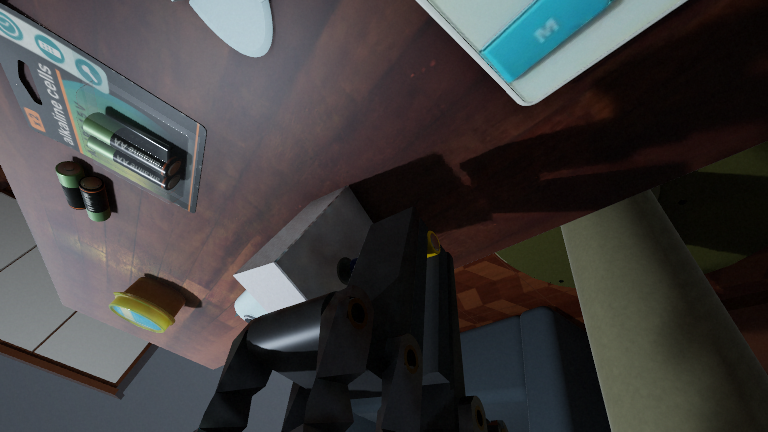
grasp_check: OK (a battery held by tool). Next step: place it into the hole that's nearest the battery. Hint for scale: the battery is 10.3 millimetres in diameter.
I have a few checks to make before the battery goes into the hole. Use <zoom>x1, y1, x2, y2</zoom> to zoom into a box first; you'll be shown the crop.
<zoom>280, 230, 380, 330</zoom>
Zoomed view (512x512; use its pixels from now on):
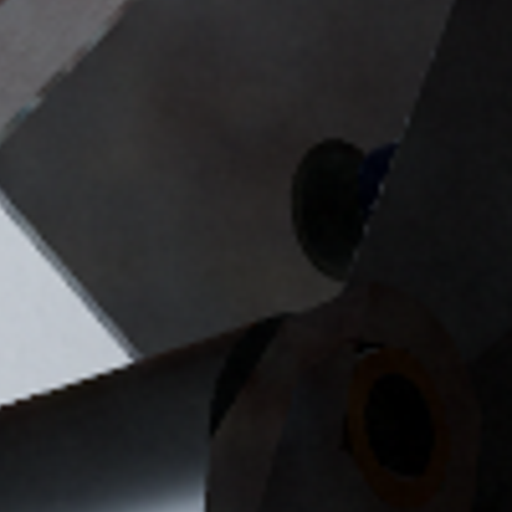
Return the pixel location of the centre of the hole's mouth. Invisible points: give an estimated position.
(342, 210)
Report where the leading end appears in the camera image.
(379, 203)
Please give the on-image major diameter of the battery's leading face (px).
102 px
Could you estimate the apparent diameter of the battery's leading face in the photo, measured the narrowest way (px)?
63 px
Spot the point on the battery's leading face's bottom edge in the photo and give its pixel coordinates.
(393, 253)
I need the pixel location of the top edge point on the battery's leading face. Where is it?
(366, 154)
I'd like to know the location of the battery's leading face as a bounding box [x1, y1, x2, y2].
[345, 154, 412, 253]
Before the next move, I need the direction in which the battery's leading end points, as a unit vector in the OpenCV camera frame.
[-0.81, 0.35, 0.48]
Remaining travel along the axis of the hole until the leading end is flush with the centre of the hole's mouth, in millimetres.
6.9 mm
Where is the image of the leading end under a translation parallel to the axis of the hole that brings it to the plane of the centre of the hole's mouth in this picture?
(327, 215)
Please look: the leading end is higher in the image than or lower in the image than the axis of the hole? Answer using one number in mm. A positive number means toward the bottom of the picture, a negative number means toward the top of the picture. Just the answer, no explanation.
0.2
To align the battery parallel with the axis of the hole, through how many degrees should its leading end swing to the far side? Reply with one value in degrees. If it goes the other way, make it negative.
3.7
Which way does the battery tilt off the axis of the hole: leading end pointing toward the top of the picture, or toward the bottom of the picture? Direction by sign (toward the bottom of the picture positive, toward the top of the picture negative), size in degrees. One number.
4.7
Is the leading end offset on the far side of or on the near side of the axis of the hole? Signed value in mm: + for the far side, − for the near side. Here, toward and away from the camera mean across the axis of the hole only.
-2.3
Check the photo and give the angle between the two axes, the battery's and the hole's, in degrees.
6.0°
